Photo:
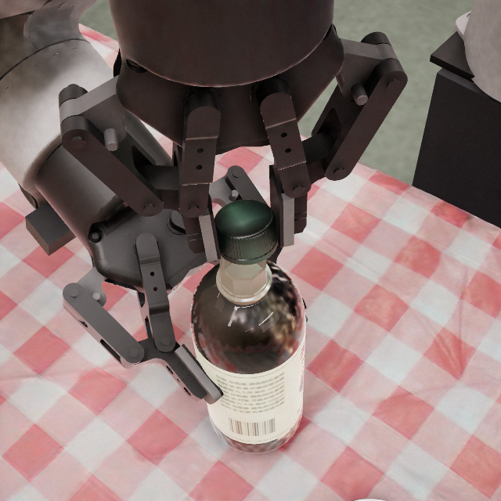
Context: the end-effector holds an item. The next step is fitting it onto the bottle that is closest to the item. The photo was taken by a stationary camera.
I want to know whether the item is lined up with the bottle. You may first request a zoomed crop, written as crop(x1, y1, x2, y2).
crop(200, 170, 320, 290)
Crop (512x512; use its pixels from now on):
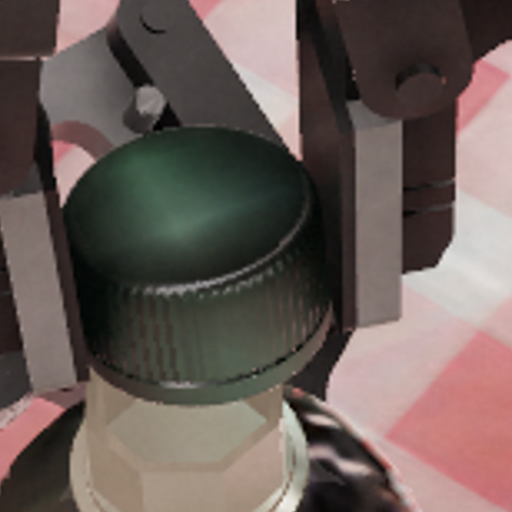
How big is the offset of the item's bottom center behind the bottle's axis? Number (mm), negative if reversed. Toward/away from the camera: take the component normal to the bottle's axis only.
+4.5
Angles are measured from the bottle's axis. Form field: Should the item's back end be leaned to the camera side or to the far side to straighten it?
The back end should be leaned 11° to the camera side.
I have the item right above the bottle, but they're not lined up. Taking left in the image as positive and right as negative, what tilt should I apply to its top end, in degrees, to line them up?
-3°
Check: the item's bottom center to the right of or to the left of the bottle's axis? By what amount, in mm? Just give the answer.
Right, 3.0 mm
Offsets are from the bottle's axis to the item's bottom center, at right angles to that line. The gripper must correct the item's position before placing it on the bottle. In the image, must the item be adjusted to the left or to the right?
To the left
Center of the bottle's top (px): [183, 390]
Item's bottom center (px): [203, 317]
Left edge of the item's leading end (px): [76, 331]
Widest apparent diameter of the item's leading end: 257 px
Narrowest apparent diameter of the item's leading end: 176 px
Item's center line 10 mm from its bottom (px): [195, 252]
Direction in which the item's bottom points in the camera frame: [0.09, 0.72, 0.69]
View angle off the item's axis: 47°
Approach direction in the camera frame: [0.04, 0.58, 0.82]
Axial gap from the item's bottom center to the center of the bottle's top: 8.0 mm
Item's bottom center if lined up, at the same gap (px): [180, 351]
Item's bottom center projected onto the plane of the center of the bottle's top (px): [206, 357]
